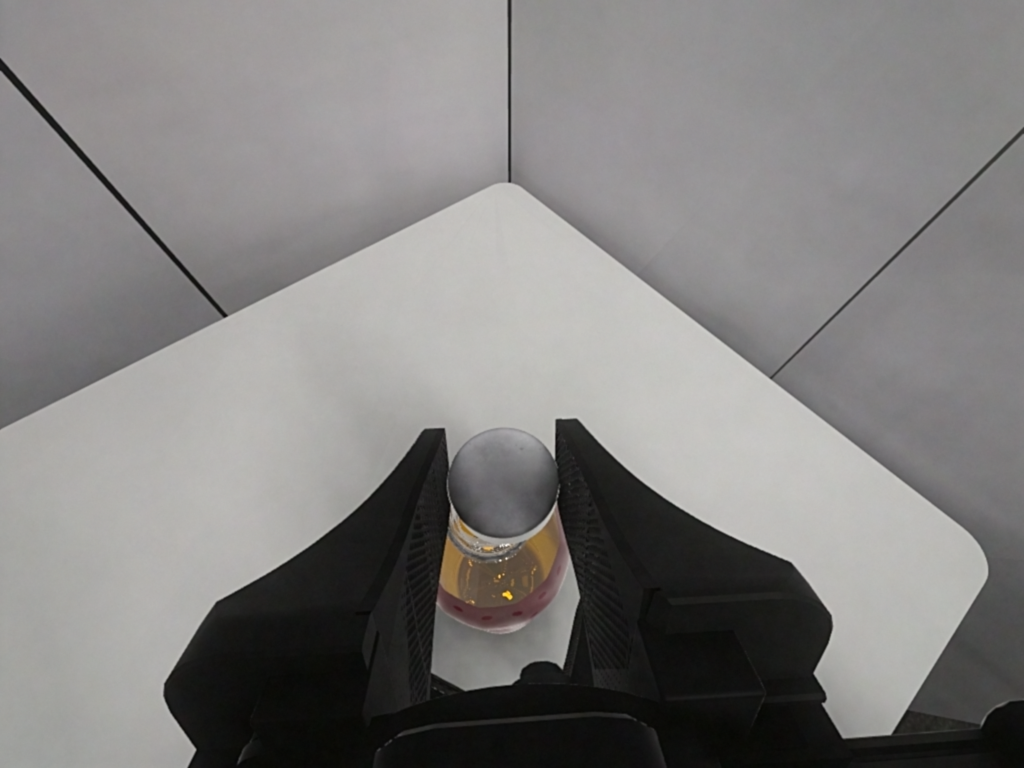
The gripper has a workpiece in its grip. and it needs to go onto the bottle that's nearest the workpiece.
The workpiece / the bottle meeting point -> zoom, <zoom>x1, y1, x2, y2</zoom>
<zoom>420, 410, 620, 610</zoom>
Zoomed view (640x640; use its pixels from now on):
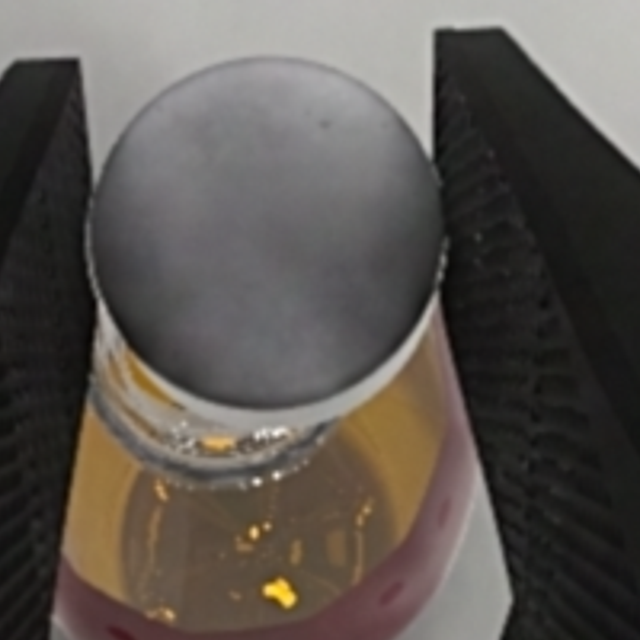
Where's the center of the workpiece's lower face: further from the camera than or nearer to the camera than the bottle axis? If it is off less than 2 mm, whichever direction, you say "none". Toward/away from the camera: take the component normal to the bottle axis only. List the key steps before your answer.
Bottom at (272, 256), bottle at (215, 286)
Gap along the axis ≈ 5.2 mm
Pushed straight on, it lands at (272, 272)
Its miss has a component of 6.6 px further from the camera
Scale that way ≈ 10.53 px/mm
Offset = 6.6 / 10.53 = 0.6 mm
Final answer: none
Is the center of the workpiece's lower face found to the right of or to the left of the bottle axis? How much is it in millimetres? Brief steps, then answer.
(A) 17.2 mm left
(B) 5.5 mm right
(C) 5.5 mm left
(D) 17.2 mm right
Bottom at (272, 256), bottle at (215, 286)
Gap along the axis ≈ 5.2 mm
Pushed straight on, it lands at (272, 272)
Its miss has a component of 58.0 px to the right
Scale that way ≈ 10.63 px/mm
Offset = 58.0 / 10.63 = 5.5 mm
Final answer: B
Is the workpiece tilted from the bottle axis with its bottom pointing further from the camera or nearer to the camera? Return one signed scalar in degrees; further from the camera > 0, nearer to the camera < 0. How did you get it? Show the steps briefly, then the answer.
If it were straight, the workpiece would be seen about 17° from end-on
It's seen about 14° from end-on
Its top leans 17 - 14 = 3° nearer to the camera, so its bottom points further from the camera
Final answer: 3
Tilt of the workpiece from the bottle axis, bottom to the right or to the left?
right
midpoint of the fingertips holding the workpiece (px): (263, 129)
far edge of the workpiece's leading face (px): (254, 101)
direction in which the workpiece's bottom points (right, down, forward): [0.03, 0.47, 0.88]
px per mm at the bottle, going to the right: 10.7
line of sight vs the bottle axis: 16 degrees
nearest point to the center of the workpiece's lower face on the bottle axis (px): (213, 270)
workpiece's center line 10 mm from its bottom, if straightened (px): (270, 221)
